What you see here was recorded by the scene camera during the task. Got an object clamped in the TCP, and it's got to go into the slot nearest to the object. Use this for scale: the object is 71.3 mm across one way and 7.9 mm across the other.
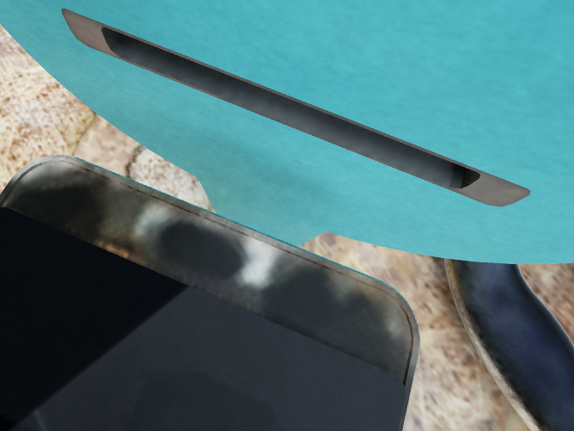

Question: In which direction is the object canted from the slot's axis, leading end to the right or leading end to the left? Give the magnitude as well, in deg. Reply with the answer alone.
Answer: Left, 1°

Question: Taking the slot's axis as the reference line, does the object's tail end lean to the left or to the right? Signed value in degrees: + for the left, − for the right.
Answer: -1

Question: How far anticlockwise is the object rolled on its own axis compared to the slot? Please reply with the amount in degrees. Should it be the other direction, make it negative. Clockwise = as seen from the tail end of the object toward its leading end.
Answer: 2

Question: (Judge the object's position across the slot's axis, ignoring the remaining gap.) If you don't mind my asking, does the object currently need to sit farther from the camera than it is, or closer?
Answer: closer

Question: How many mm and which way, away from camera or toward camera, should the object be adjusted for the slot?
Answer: 5 mm toward the camera.

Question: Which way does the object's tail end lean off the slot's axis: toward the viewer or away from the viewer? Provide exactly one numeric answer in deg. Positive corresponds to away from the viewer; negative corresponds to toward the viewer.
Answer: 1
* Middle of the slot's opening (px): (280, 108)
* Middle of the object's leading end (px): (223, 219)
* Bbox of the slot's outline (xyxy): [101, 27, 479, 188]
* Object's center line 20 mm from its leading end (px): (169, 341)
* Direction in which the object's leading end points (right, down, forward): [0.36, -0.82, 0.44]
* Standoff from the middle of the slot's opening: 21 mm
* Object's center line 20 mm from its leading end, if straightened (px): (167, 341)
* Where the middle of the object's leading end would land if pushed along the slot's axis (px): (270, 117)
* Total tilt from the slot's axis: 2°
